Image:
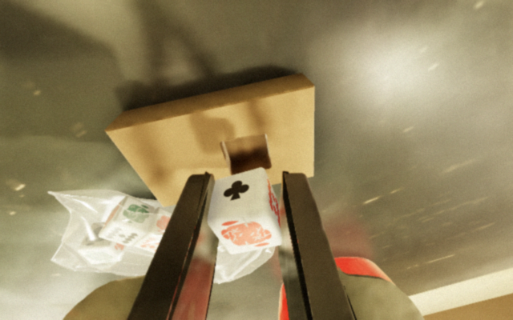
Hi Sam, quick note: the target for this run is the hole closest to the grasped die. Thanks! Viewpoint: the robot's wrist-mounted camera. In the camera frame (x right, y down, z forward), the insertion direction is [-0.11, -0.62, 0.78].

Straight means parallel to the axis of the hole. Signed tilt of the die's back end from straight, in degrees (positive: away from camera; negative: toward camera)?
-5°

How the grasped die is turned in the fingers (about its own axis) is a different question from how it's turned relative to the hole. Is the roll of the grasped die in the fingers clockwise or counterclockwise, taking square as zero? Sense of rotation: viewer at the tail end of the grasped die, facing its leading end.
counterclockwise

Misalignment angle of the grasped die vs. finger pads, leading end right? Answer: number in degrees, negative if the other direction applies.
0

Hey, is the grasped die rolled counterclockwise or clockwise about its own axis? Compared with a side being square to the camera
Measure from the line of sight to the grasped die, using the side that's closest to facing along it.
counterclockwise

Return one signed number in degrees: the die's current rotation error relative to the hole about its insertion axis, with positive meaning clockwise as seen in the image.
-9

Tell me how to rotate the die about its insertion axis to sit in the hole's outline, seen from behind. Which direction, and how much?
Clockwise, 9 degrees

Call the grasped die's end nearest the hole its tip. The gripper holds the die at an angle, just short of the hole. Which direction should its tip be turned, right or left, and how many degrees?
Left, 6 degrees

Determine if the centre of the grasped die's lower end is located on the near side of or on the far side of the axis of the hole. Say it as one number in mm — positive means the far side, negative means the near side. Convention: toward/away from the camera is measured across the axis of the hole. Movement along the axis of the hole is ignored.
0

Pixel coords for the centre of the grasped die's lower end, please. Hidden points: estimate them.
(247, 190)

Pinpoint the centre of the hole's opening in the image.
(247, 155)

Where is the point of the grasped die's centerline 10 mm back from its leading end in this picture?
(246, 215)

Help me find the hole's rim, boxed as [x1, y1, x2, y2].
[218, 131, 272, 176]

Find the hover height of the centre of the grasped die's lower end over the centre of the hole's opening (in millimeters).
18 mm

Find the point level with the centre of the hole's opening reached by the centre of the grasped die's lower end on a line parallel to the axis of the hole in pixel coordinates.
(244, 156)

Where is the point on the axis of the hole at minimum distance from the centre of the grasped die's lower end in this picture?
(251, 189)

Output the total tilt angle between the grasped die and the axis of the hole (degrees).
8°
